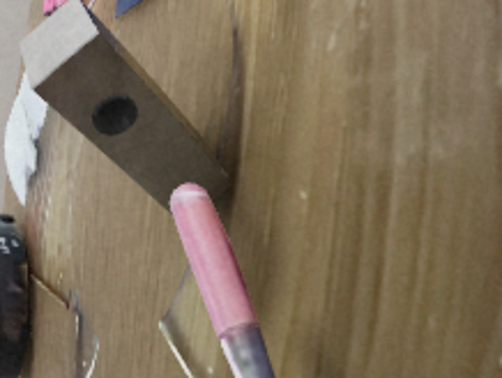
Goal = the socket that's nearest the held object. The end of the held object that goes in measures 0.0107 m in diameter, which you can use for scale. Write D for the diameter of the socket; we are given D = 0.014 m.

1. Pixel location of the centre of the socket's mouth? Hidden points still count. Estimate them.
(114, 115)
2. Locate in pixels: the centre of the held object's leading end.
(184, 189)
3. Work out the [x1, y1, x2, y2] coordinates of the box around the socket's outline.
[91, 95, 137, 135]
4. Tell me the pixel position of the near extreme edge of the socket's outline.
(105, 98)
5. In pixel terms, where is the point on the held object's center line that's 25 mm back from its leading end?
(213, 266)
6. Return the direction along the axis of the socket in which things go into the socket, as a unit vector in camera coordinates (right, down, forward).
[-0.35, -0.76, 0.55]
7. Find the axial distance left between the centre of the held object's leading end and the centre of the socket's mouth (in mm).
33.3
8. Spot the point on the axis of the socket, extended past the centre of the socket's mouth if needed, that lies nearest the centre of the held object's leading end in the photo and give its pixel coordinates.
(146, 181)
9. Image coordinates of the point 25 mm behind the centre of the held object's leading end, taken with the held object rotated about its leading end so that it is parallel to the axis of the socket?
(220, 255)
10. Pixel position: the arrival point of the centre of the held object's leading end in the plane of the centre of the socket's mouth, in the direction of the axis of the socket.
(148, 124)
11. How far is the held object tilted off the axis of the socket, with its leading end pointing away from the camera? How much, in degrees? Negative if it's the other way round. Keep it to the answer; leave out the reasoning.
-8
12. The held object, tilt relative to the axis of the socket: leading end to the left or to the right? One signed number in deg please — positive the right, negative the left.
6
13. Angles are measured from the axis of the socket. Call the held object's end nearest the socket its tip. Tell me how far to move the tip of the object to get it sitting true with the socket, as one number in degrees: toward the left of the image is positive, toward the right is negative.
6°
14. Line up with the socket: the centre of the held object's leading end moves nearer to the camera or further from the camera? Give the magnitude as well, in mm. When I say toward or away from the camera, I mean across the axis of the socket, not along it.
8.9 mm nearer
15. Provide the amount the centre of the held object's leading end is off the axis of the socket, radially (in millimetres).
11.8
